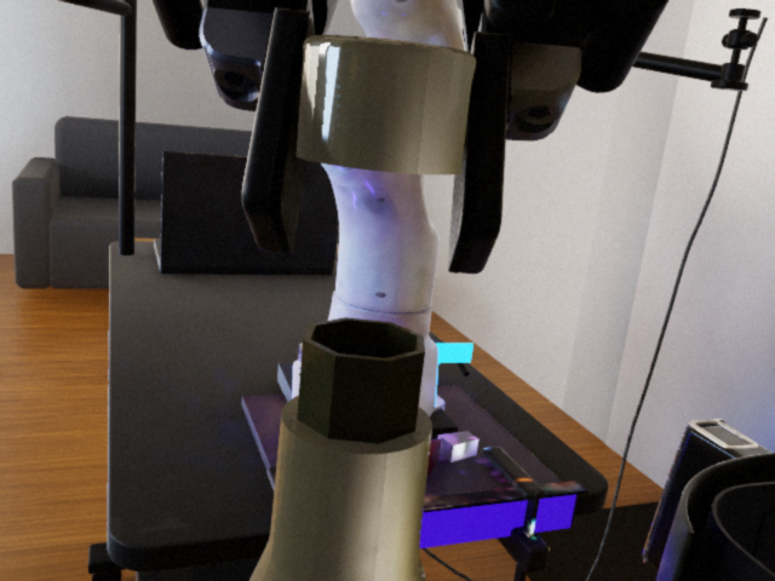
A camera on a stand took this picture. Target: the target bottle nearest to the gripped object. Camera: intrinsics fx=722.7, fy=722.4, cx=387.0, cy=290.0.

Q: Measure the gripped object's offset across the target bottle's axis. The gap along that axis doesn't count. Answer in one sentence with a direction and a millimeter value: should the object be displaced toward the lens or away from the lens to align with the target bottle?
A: It should be displaced 5.0 mm away from the lens.

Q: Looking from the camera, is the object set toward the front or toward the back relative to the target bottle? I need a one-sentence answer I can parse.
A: It is set toward the front.

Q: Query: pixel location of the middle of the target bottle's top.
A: [365, 337]

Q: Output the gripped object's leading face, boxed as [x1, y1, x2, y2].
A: [293, 151, 465, 174]

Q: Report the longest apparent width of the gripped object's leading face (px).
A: 172 px

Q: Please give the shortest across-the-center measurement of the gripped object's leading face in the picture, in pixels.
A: 16 px

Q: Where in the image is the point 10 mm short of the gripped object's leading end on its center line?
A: [385, 104]

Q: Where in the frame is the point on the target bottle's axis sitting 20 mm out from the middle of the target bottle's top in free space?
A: [375, 238]

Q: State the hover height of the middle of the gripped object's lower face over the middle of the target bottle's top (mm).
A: 34.9 mm

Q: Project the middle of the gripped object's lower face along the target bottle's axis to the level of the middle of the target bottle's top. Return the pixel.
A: [361, 345]

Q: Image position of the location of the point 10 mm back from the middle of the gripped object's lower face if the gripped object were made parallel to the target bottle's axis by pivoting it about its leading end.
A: [385, 104]
